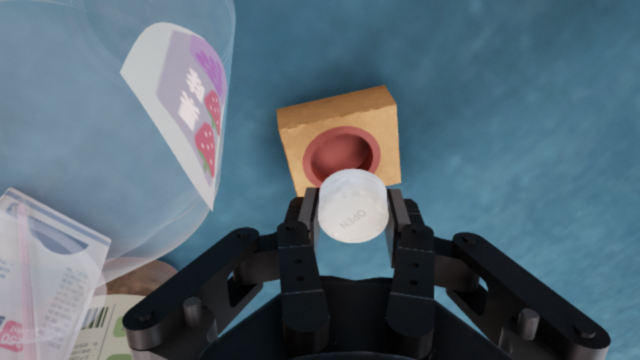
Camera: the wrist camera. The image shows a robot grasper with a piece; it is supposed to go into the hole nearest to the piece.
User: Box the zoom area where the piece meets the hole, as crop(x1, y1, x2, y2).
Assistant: crop(260, 90, 430, 260)
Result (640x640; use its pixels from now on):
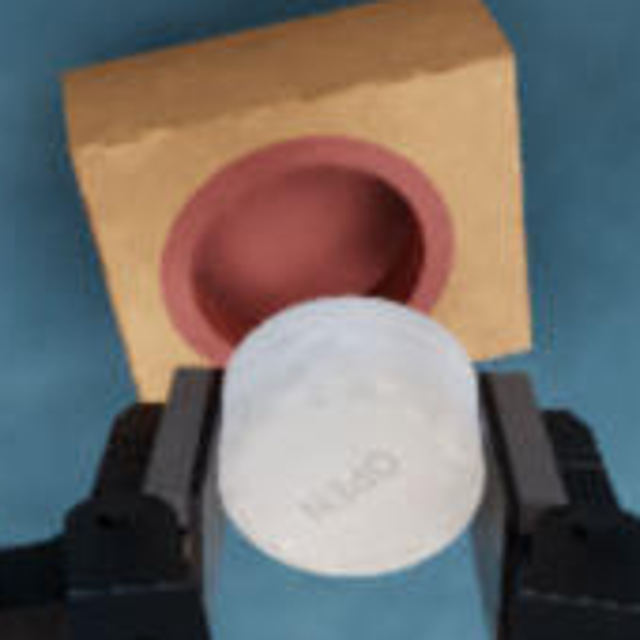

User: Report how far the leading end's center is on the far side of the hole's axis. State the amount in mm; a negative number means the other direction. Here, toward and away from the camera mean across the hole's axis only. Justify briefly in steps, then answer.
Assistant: Leading end at (349, 399), hole at (308, 266)
Gap along the axis ≈ 26.9 mm
Pushed straight in, it lands at (311, 281)
Its miss has a component of 14.8 px further from the camera
Scale that way ≈ 5.58 px/mm
Offset = 14.8 / 5.58 = 2.7 mm
Answer: 2.7

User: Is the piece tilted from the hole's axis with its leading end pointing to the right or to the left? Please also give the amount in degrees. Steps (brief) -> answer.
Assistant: Leading end at (349, 399)
10 mm back along its center line: (349, 449)
If it were straight, that would be at (365, 449)
The difference has a component of 14.6 px to the left
At about 8.0 px/mm, that's 14.6 / 8.0 = 1.8 mm
Its back end leans asin(1.8 / 10) = 10° that way, so its leading end points to the right
Answer: Right, 10°

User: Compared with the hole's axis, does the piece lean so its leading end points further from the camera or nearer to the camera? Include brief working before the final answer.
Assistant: If it were straight, the piece would be seen about 42° from end-on
It's seen about 39° from end-on
Its back end leans 42 - 39 = 3° nearer to the camera, so its leading end points further from the camera
Answer: Further

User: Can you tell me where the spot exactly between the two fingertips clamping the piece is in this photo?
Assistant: (349, 455)

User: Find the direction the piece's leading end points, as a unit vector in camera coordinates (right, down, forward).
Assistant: [0.06, -0.60, 0.80]
